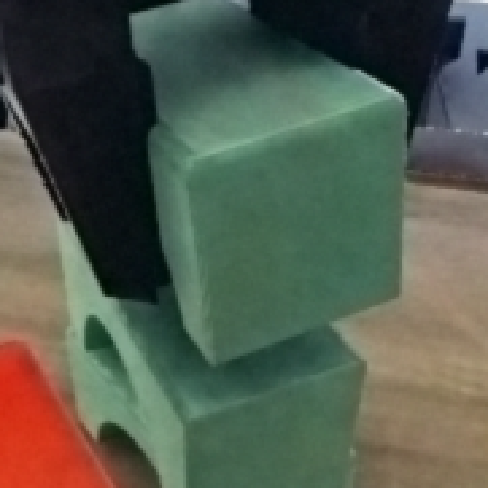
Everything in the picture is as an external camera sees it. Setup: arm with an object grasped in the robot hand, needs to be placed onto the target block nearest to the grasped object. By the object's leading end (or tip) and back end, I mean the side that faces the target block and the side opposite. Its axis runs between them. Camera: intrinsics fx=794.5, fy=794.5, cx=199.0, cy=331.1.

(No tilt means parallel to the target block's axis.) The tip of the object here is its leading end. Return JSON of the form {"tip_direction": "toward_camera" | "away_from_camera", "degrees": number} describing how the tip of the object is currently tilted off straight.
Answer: {"tip_direction": "toward_camera", "degrees": 2}

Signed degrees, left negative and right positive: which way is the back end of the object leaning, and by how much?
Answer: -8°

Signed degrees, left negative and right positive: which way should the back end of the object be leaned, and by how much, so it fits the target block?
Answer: +8°

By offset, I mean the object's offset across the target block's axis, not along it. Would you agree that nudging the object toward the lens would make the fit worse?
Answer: No

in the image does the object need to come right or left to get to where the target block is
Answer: left

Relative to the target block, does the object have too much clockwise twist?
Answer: Yes.

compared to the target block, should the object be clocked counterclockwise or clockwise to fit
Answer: counterclockwise
